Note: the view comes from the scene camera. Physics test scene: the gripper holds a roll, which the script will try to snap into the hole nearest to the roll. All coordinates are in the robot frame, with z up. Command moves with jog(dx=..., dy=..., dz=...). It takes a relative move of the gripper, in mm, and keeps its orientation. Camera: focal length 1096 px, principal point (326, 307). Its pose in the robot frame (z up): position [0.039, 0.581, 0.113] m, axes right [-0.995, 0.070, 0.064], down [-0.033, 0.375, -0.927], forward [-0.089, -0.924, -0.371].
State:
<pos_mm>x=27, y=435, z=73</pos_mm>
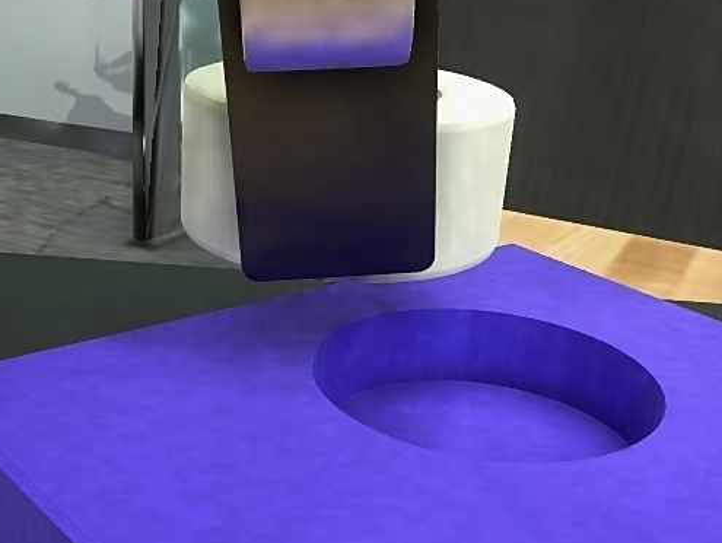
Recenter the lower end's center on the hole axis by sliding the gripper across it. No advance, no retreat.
jog(dx=-19, dy=16, dz=0)

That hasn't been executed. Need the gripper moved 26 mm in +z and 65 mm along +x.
jog(dx=65, dy=0, dz=26)
